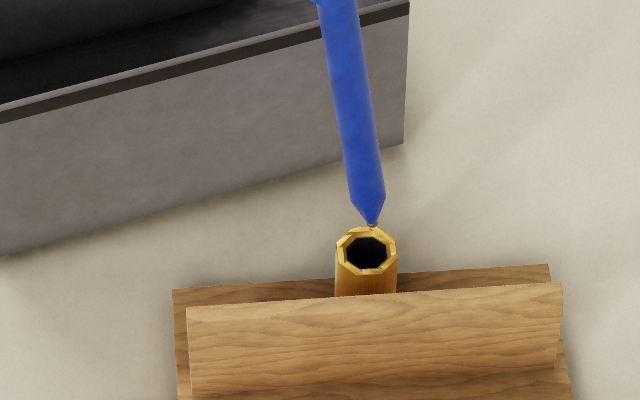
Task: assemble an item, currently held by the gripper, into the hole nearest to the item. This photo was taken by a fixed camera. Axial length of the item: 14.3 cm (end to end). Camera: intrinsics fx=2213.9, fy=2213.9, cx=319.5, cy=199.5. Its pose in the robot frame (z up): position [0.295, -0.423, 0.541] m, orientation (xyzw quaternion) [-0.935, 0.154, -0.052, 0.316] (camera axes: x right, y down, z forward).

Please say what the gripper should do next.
Tilt the item's top 7 degrees to the right, pivoting on its leading end. Shift the item 6.7 mm toward the viewer. Then guide it straight in.
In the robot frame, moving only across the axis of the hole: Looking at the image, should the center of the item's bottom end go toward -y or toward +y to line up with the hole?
-y
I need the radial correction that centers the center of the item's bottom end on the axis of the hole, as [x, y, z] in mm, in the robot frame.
[-3.8, -5.7, 0.0]
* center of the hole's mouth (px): (366, 250)
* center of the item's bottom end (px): (373, 225)
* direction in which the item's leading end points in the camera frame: [0.12, 0.61, 0.78]
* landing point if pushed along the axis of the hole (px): (372, 231)
